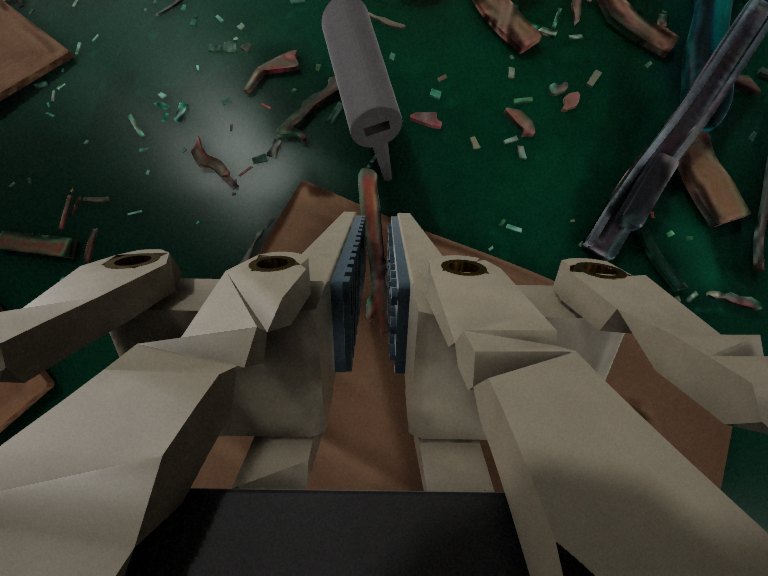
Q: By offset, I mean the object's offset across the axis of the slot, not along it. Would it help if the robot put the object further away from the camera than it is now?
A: No

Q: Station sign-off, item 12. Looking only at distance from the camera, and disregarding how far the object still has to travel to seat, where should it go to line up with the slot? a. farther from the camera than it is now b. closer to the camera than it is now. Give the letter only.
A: b

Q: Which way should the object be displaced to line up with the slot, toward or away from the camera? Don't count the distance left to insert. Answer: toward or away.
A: toward

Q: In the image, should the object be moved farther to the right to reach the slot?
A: Yes

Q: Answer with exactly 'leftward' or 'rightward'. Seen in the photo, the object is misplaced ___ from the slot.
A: leftward

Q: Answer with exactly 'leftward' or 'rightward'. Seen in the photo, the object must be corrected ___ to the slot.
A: rightward

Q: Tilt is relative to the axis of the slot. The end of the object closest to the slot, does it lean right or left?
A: It leans right.

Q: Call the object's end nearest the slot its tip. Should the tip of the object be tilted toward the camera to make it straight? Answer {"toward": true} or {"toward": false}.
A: {"toward": false}

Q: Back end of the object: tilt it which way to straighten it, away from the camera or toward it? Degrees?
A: Toward the camera, 10°

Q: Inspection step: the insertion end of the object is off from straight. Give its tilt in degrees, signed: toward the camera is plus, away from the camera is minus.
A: 10°

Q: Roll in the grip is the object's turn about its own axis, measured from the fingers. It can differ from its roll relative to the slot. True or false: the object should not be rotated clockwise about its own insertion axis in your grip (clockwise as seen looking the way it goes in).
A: False
